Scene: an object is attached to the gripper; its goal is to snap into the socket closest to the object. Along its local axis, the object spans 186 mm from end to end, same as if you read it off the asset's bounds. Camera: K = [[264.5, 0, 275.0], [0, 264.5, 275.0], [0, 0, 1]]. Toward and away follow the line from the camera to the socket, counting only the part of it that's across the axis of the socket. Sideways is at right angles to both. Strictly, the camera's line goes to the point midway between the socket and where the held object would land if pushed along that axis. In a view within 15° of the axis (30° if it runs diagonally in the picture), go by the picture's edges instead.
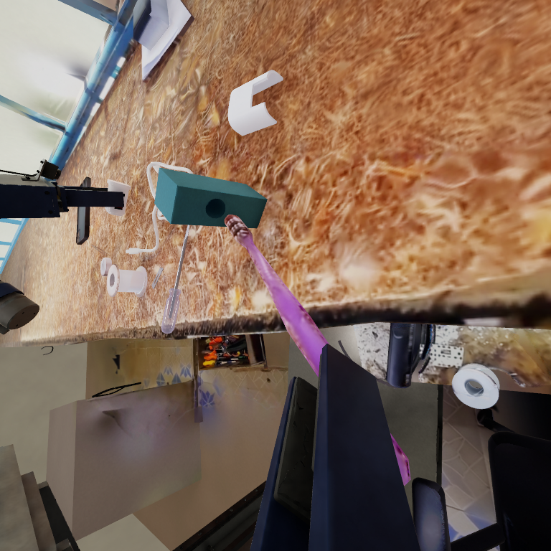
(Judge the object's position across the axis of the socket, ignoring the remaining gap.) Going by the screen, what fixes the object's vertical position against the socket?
Bring it lower

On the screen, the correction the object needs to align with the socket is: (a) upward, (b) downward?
(b) downward

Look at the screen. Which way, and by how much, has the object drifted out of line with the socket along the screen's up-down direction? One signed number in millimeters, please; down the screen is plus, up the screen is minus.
-2.7 mm

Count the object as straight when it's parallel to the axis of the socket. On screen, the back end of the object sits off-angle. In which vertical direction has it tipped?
Down

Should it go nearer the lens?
No

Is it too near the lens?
Yes

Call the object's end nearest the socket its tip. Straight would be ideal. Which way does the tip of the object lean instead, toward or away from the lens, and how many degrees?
Away from the lens, 3°
